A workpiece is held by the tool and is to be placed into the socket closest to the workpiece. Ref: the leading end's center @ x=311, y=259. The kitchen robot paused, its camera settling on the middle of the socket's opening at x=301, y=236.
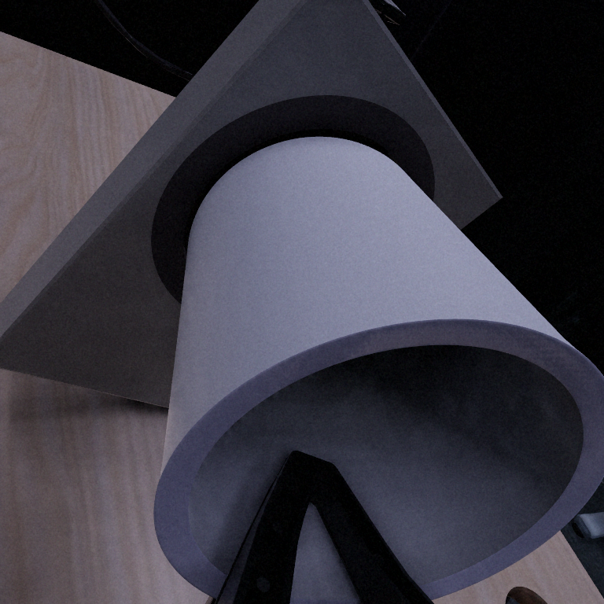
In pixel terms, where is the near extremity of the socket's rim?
x=259, y=144
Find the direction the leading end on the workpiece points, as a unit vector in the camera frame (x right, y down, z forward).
[-0.14, -0.56, 0.82]
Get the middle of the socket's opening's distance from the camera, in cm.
18.8 cm
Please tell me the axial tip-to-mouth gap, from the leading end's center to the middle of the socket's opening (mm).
19.4 mm
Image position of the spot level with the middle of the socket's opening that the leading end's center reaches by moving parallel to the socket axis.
x=295, y=223
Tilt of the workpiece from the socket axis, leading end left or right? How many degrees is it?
Right, 3.2 deg
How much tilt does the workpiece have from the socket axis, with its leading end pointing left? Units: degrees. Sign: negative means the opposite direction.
-3.2
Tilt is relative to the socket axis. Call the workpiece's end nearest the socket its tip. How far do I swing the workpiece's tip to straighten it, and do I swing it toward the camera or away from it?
17.3°, toward the camera
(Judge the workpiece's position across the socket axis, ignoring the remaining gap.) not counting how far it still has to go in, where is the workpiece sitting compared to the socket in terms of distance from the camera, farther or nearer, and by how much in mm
nearer, 7.0 mm
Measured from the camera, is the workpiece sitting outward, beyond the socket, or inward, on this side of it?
Inward
